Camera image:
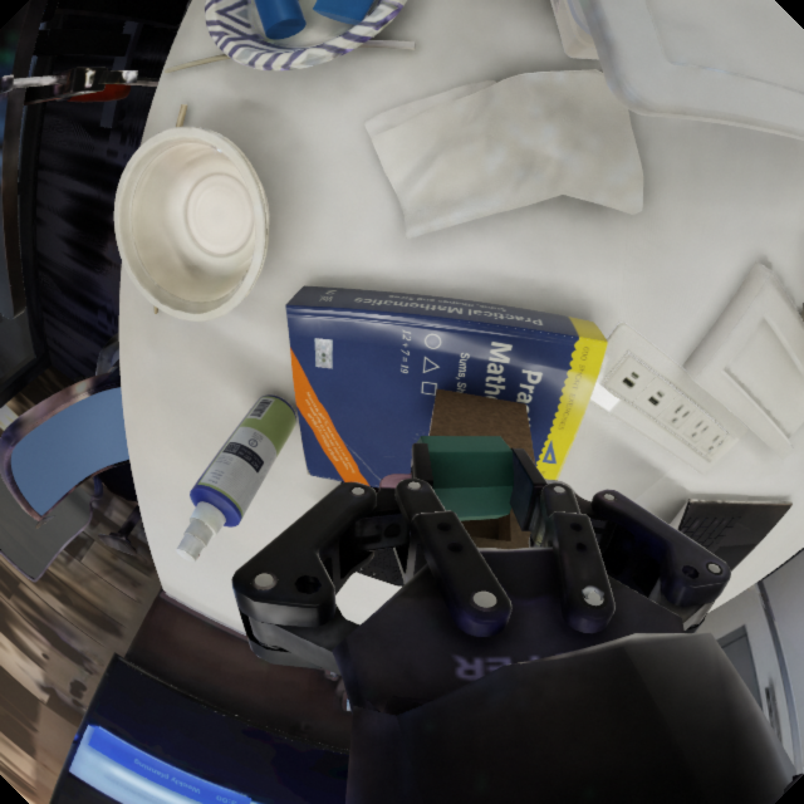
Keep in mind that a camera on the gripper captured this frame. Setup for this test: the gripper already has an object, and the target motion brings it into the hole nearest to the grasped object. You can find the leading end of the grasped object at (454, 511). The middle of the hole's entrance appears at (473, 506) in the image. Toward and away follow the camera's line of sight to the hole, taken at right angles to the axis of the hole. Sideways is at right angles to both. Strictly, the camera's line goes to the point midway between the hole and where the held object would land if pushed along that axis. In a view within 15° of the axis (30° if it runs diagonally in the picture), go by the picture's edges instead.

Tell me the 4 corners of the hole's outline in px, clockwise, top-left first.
(438, 474), (508, 485), (510, 541), (431, 530)
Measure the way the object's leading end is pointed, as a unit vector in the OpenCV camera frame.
[-0.08, 0.93, 0.35]
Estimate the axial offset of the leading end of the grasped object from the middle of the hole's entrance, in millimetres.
11.6
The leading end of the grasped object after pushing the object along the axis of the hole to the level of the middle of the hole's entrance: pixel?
(450, 524)
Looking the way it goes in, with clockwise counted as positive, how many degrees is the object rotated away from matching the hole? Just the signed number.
-15.2
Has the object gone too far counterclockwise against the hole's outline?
Yes
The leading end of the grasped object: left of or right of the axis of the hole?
Left
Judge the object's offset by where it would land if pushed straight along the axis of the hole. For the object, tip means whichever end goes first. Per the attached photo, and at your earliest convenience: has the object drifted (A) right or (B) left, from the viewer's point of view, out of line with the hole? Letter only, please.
B
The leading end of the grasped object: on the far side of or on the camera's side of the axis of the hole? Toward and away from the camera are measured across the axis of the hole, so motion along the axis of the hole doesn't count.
Camera's side
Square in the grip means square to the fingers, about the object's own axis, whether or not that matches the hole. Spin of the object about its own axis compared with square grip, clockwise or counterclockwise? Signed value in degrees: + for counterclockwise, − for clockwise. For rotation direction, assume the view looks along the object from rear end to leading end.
8.4
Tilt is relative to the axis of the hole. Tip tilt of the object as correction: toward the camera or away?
As correction, the tip should be tilted 15.2° away from the camera.
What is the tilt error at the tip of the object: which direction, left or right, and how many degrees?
Right, 6.1°
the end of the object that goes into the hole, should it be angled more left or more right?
left
